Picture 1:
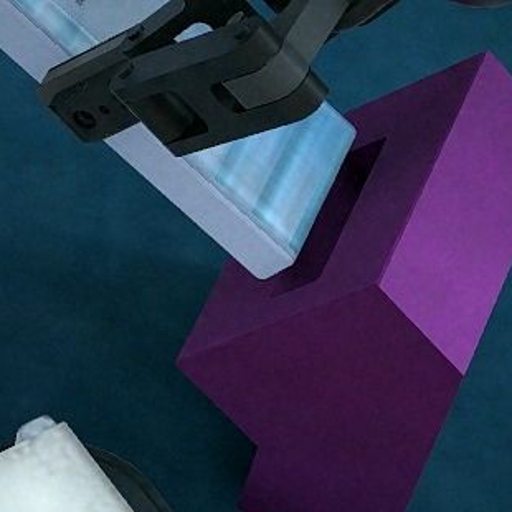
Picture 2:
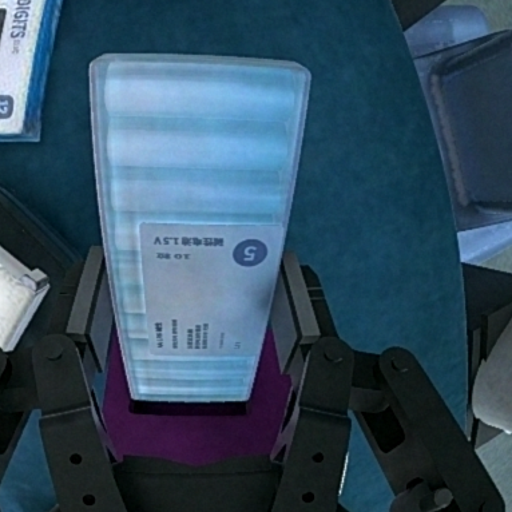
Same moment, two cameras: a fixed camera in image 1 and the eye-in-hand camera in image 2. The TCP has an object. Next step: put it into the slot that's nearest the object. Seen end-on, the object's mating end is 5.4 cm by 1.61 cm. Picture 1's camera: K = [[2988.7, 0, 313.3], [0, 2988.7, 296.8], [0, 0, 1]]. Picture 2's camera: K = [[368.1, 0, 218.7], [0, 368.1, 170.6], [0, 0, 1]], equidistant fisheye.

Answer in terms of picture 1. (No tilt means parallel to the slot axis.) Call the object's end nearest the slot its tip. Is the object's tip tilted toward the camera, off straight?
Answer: Yes.

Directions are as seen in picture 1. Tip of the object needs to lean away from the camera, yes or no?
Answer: Yes

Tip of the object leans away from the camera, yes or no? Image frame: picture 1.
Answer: No

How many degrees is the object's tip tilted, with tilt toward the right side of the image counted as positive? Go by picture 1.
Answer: 3°

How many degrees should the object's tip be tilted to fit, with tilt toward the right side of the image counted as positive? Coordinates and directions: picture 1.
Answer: -3°

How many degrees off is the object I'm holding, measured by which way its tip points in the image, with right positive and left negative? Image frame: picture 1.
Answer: 3°

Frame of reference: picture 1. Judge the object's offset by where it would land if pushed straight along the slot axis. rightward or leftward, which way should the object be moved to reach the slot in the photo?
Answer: rightward

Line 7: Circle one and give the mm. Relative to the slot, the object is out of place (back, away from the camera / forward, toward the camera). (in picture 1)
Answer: Back, away from the camera, 2 mm

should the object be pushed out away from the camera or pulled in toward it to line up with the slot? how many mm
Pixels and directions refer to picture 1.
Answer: pulled in toward the camera, 2 mm

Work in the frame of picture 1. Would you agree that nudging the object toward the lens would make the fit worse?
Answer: No
